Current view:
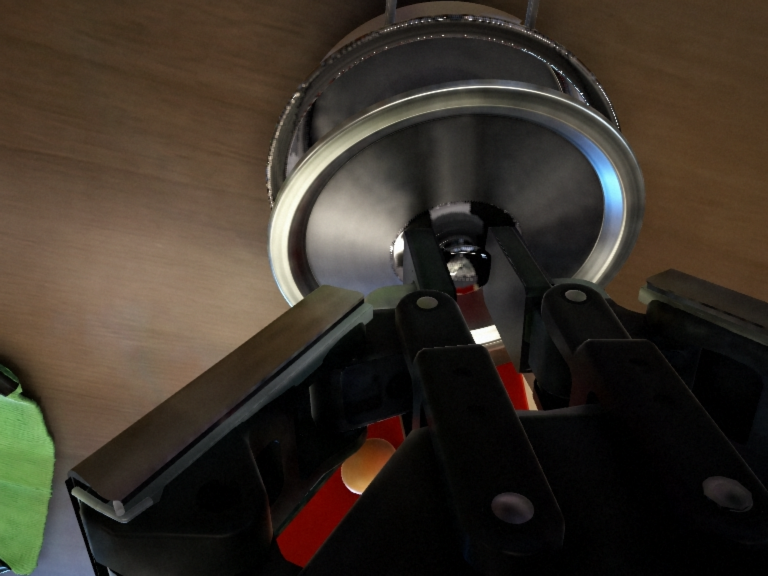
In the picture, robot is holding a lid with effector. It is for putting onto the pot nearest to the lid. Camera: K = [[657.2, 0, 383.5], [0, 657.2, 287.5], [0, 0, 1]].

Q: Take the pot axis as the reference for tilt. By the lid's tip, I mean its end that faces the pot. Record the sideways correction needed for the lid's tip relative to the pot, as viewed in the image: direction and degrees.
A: Right, 4°
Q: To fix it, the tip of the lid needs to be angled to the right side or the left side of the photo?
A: It needs to be angled to the right side.
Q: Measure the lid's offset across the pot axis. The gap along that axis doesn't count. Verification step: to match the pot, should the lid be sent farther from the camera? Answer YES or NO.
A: NO
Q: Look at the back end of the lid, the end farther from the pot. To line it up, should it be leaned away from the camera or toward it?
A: Toward it
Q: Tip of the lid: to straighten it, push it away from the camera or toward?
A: Away
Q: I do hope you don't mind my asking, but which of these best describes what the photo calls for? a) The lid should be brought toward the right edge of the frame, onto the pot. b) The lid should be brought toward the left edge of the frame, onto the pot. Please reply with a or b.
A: b
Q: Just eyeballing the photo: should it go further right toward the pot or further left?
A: It should go further left.
